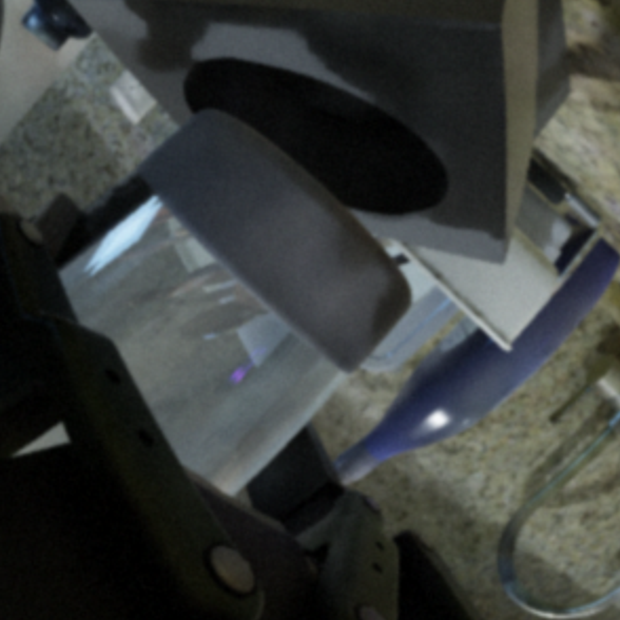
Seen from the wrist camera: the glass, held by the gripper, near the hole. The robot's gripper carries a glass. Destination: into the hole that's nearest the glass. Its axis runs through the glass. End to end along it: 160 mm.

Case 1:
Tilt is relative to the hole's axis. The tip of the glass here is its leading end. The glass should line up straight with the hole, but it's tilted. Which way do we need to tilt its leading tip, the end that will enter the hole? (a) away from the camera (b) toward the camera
a
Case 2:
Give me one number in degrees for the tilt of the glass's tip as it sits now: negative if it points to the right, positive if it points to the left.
-19°
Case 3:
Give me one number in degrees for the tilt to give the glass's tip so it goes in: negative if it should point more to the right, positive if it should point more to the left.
+19°
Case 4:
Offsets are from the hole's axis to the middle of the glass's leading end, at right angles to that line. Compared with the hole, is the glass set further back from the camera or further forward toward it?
Further forward
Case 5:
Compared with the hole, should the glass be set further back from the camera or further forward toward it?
Further back
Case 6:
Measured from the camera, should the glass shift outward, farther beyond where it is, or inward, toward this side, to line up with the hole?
Outward
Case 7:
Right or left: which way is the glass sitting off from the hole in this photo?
right
